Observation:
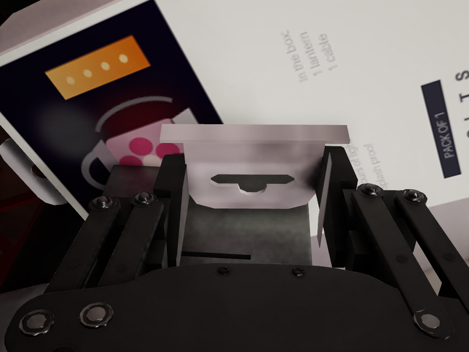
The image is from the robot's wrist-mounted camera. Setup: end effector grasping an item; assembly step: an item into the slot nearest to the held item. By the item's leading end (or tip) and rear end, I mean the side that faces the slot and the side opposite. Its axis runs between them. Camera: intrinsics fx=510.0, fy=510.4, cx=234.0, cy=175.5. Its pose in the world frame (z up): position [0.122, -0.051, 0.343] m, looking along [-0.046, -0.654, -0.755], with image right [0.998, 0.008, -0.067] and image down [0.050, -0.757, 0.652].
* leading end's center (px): [251, 207]
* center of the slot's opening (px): [185, 253]
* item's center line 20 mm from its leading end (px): [253, 164]
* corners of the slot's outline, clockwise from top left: [122, 247], [250, 254], [250, 259], [121, 252]
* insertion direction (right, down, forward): [-0.01, 0.76, 0.65]
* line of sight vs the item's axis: 39°
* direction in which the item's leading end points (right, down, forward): [0.00, 0.67, 0.74]
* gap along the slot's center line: 6.8 mm
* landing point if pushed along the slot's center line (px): [250, 221]
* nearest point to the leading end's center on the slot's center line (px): [184, 239]
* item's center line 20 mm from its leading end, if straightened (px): [253, 159]
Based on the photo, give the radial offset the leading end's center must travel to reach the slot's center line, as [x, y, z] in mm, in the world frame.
[-19.6, 0.0, 15.5]
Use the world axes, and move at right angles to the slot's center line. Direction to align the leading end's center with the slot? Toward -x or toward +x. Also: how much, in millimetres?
19.6 mm -x
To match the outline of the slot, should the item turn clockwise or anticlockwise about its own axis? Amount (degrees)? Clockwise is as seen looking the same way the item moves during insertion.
3° clockwise
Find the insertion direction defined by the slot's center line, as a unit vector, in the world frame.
[0.00, -1.00, 0.00]
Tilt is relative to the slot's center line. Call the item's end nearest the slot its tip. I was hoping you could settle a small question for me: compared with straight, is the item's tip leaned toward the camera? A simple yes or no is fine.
No
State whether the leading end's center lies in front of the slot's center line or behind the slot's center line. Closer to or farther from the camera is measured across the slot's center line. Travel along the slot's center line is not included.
behind
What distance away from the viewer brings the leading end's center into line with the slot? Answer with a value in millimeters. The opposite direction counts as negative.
-13.4
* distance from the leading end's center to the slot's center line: 25.0 mm
